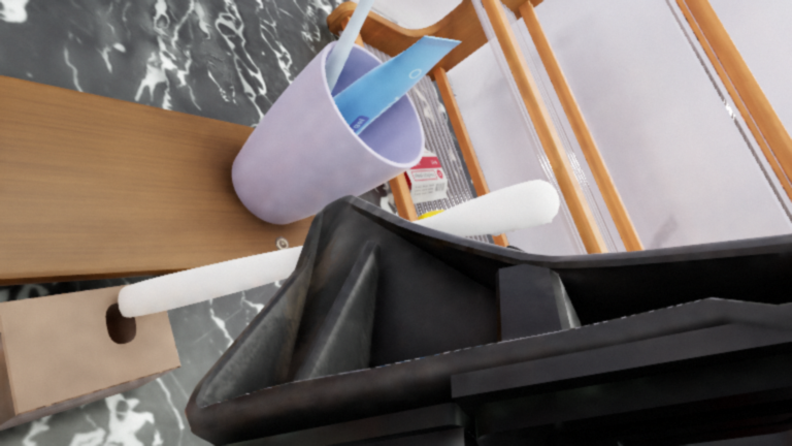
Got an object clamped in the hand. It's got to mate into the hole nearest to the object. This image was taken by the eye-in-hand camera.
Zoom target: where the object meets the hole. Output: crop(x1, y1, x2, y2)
crop(60, 220, 200, 360)
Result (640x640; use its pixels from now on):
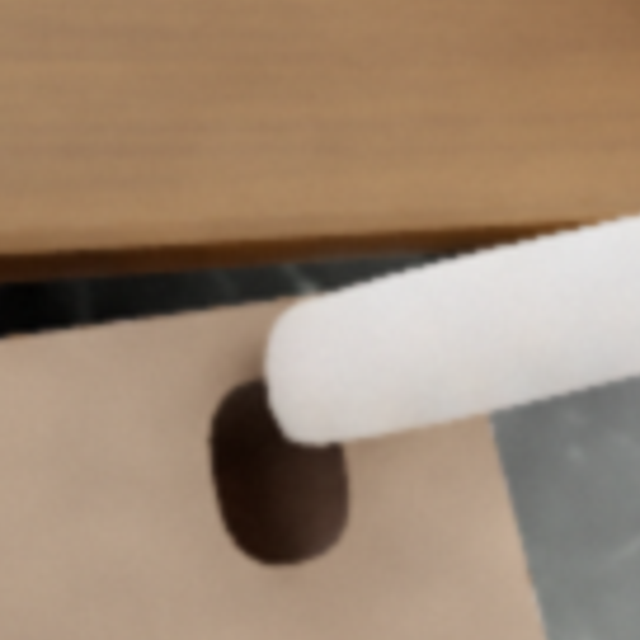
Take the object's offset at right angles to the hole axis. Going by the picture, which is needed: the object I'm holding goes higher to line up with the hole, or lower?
lower
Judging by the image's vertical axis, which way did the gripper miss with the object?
Up
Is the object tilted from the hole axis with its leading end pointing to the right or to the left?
left
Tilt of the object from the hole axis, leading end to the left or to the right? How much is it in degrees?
left, 14 degrees
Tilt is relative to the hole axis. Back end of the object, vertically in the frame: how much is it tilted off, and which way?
4°, down
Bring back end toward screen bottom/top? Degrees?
Toward screen top, 4°
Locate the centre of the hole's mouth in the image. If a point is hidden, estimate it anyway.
(280, 470)
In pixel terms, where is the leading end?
(280, 381)
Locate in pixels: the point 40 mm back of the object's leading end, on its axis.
(565, 311)
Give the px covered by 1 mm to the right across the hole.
11.5
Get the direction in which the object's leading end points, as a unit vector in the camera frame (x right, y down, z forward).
[-0.87, 0.22, 0.45]
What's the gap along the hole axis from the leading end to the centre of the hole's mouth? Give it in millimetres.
1.6 mm
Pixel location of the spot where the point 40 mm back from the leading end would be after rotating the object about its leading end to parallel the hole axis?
(475, 234)
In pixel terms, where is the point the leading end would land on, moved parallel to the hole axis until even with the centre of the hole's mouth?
(273, 386)
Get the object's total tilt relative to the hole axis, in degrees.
14 degrees
